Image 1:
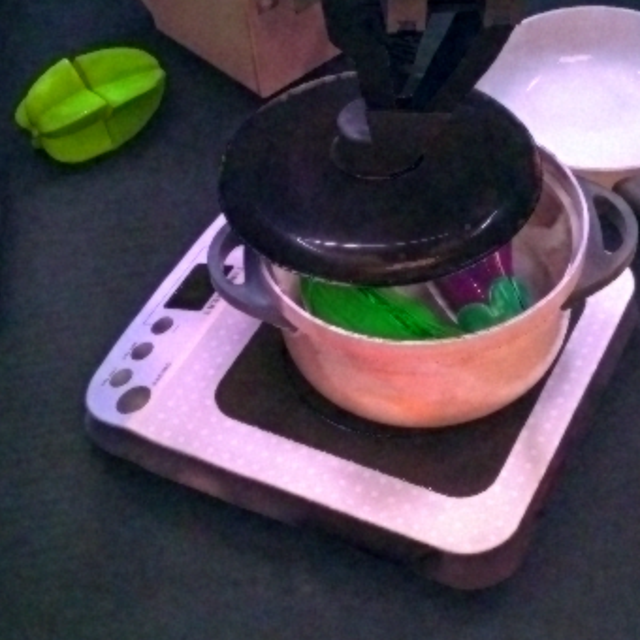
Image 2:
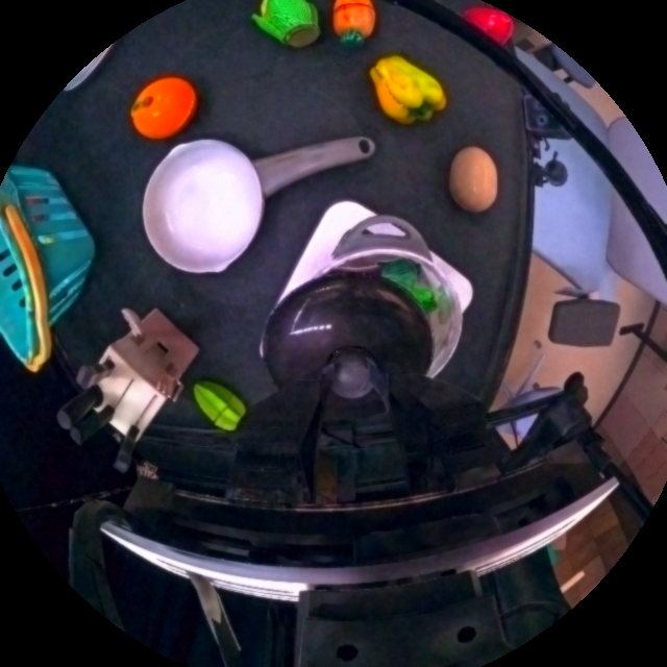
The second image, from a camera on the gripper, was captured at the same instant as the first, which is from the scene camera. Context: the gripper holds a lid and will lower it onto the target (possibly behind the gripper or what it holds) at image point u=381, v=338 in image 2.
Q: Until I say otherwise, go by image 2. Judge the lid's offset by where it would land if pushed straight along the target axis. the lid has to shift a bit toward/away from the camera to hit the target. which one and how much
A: toward, 7.3 mm

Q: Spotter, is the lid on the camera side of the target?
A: No

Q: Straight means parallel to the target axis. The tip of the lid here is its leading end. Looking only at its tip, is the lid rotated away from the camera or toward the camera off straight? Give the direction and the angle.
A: Away from the camera, 2°

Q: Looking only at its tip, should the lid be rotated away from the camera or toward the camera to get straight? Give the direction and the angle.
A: Toward the camera, 2°

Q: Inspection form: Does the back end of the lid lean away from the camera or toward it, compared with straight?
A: The back end leans 2° toward the camera.

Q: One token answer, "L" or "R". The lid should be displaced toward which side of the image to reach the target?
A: R

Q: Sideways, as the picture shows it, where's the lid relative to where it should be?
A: Too far left

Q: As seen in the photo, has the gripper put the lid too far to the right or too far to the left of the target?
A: It has put it too far to the left.
